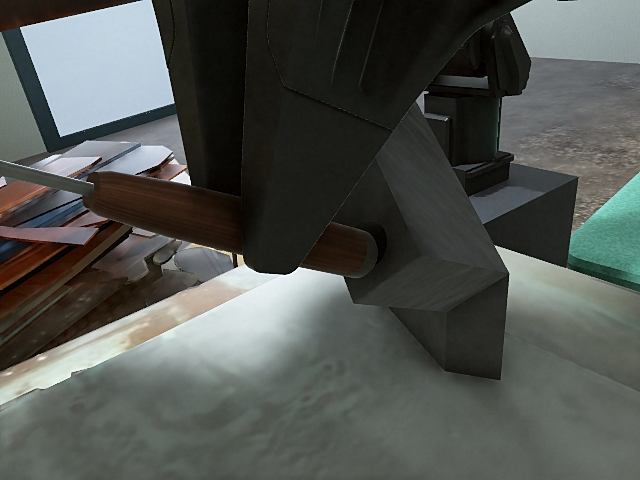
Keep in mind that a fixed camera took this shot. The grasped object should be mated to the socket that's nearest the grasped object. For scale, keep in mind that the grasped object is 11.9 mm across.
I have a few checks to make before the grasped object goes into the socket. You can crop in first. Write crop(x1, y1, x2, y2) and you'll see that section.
crop(310, 200, 430, 320)
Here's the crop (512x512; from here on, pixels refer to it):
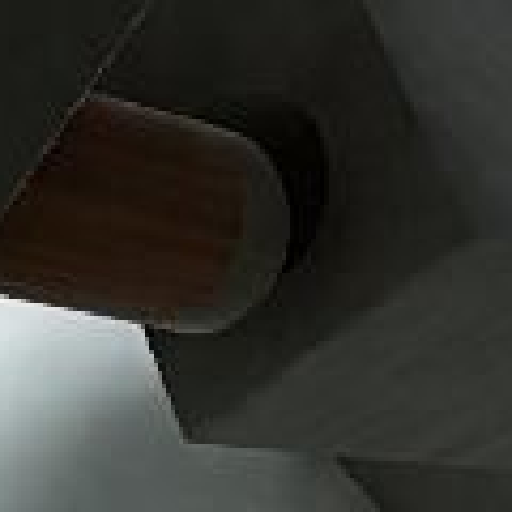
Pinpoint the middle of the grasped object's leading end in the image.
(224,236)
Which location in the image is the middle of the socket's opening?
(244,188)
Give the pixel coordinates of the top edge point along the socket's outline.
(265,85)
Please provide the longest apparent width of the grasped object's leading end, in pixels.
193 px
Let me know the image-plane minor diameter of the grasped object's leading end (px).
149 px
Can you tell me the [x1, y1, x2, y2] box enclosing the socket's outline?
[166, 85, 328, 292]
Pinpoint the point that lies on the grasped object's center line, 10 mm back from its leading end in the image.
(113,209)
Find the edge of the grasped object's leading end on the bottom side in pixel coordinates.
(203,330)
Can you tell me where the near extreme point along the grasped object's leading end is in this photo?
(300,251)
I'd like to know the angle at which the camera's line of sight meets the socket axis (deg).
41°
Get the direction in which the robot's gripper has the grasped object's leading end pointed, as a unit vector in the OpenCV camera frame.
[0.67, 0.17, 0.72]
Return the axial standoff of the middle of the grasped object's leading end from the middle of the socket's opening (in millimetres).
4 mm
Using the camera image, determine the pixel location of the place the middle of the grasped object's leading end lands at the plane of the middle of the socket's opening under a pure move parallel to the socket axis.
(270,244)
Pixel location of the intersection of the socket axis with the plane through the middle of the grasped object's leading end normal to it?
(199,178)
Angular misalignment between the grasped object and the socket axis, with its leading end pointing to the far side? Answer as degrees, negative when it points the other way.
2
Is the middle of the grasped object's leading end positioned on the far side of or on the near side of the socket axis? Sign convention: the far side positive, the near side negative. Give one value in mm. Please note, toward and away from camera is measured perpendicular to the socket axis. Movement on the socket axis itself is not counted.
-3
